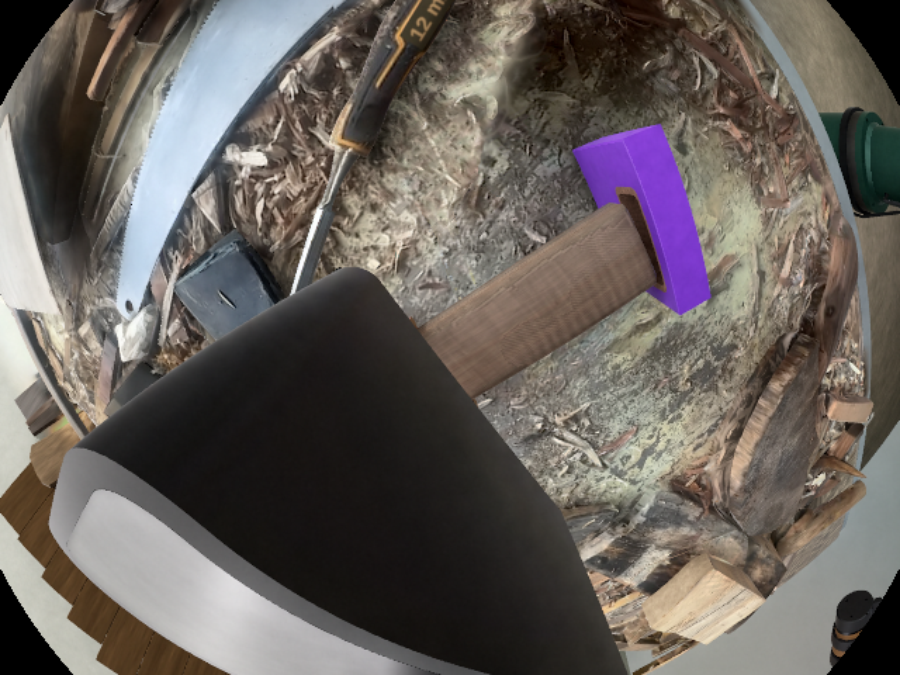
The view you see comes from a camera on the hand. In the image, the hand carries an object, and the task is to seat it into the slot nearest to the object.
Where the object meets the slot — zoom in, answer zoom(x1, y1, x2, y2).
zoom(350, 110, 700, 460)
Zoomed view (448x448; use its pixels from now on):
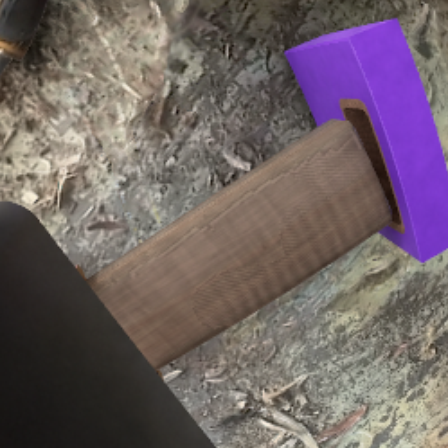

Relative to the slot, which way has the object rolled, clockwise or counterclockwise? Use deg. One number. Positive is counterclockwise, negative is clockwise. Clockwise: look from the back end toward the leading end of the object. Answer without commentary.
-1

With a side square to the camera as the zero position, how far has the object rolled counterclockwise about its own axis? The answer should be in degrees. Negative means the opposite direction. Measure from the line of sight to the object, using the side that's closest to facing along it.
-25

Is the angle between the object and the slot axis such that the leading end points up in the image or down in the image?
up

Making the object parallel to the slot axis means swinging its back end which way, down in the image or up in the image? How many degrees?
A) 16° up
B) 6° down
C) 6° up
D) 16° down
C

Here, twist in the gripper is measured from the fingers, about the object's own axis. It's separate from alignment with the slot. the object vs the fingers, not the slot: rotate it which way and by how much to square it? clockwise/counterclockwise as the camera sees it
counterclockwise, 3°

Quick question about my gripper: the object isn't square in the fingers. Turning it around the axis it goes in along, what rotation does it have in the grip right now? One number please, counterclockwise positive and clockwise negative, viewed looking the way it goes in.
-3°

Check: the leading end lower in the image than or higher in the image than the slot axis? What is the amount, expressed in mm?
0 mm

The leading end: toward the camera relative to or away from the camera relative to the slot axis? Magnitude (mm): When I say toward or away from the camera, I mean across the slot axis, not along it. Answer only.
2 mm toward

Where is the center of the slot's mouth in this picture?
x=373, y=166

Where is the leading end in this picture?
x=366, y=168

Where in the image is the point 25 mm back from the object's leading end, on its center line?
x=319, y=199

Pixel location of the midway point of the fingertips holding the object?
x=109, y=330

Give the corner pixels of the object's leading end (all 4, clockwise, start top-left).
x=333, y=116, x=353, y=119, x=396, y=221, x=376, y=210

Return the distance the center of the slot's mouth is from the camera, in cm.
19.4 cm

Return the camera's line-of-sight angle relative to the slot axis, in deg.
67

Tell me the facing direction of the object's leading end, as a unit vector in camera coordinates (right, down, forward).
[0.82, -0.53, -0.22]

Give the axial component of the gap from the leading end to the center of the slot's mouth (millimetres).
4

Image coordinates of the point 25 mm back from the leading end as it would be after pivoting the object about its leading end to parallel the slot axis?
x=315, y=193

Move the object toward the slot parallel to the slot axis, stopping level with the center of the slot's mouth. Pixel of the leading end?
x=375, y=164
